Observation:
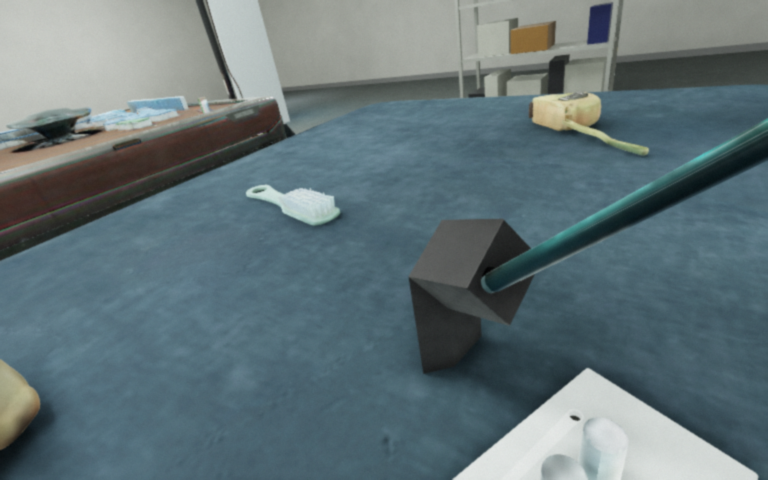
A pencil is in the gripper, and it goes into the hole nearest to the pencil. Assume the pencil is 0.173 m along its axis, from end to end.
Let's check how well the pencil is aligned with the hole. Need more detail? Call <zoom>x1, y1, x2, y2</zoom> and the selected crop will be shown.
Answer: <zoom>450, 220, 560, 330</zoom>
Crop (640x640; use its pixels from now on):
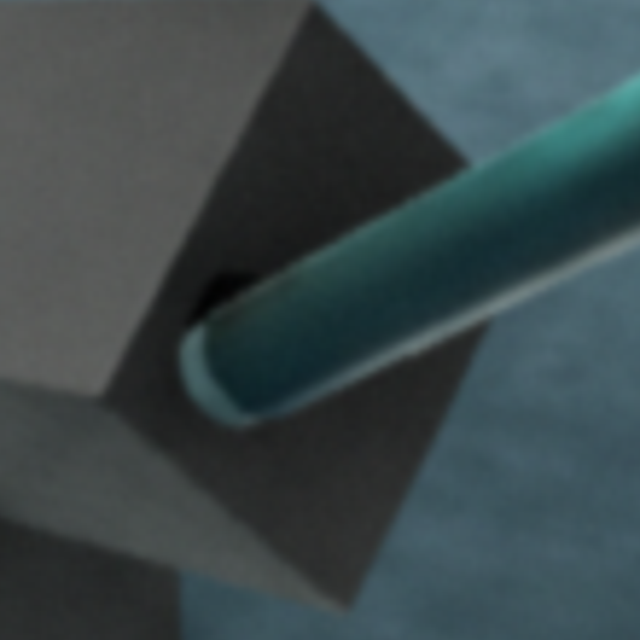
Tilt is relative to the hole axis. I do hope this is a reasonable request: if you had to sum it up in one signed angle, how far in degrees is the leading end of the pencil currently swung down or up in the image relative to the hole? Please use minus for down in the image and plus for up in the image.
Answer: -28°
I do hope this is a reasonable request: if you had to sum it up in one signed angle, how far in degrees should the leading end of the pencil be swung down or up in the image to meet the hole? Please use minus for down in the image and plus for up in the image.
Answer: +28°
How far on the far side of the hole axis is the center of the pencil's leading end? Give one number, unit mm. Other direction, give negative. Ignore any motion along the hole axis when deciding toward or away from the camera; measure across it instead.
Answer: -3.5
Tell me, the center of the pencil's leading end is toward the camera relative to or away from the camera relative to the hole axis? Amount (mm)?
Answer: Toward, 3.5 mm
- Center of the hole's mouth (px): (234, 332)
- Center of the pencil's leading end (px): (214, 380)
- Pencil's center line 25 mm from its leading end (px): (541, 210)
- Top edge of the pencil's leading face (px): (203, 330)
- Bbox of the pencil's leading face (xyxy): [172, 330, 255, 430]
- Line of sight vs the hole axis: 46°
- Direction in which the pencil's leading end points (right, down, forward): [-0.49, 0.45, 0.75]
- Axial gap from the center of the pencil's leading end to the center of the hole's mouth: 2.3 mm
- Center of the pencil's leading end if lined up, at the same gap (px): (262, 336)
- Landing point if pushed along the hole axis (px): (186, 375)
